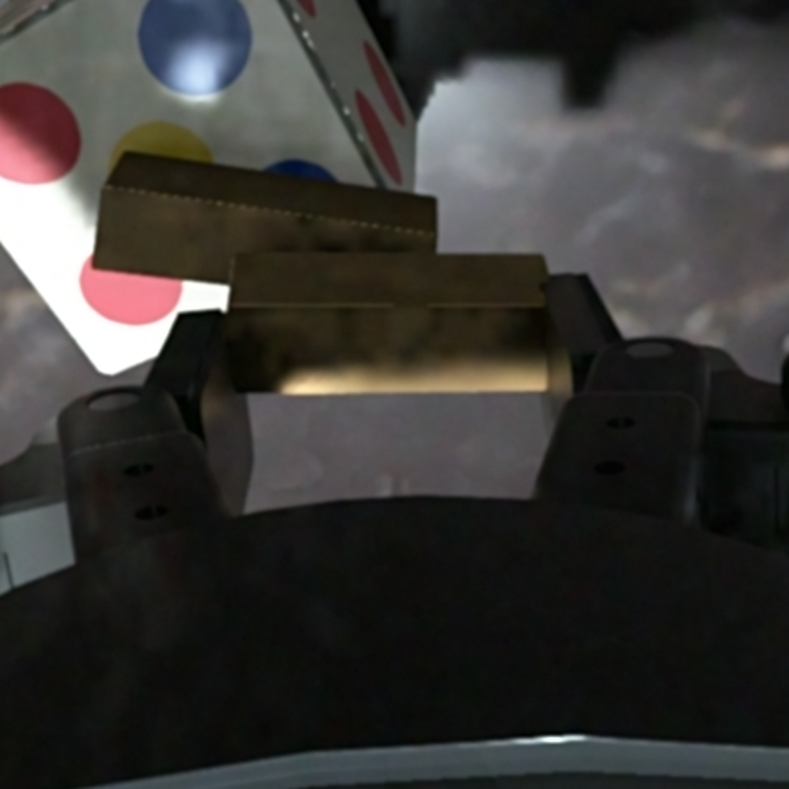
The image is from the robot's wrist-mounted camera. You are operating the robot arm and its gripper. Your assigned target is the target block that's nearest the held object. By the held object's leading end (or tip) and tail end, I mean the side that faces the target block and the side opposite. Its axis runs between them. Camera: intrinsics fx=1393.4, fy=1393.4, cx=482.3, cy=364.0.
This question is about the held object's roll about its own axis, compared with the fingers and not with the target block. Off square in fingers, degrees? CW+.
+6°

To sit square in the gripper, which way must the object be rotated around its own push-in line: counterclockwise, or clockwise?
It must be rotated counterclockwise, by 6 degrees.

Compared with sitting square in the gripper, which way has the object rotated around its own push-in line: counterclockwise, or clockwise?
It has rotated clockwise, by 6 degrees.

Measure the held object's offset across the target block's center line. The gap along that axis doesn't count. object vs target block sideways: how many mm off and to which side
17.2 mm, right

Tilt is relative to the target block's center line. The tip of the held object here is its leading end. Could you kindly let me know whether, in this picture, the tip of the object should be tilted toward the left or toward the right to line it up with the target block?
The tip should be tilted toward the right.

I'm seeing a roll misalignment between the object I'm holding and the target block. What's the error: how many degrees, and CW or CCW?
6° CCW

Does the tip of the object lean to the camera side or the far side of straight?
It leans to the camera side, by 3°.

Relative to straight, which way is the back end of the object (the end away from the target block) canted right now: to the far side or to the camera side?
Far side
